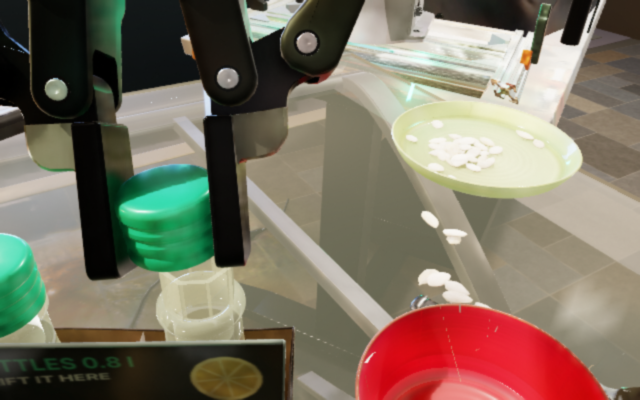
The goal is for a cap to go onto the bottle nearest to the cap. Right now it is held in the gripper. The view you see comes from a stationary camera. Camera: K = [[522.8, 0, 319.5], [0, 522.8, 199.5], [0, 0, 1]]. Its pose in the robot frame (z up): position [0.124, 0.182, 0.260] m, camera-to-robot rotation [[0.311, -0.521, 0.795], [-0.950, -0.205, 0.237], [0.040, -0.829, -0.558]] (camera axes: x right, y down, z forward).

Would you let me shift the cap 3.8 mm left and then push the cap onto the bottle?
Not yet. That move goes the wrong way. Tilt the cap's upper end 5 degrees right and 4 degrees toward the camera, pivoting on its bottom. Shift the cap 3.8 mm right. Then guide it straight on.
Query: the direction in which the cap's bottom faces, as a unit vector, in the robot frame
[-0.01, -0.11, -0.99]
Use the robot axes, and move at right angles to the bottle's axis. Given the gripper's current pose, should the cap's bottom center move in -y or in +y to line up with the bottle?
-y
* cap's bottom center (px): x=179, y=243
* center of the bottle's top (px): x=196, y=260
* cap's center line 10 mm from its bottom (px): x=171, y=211
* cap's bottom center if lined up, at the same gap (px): x=193, y=240
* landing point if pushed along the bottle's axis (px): x=182, y=262
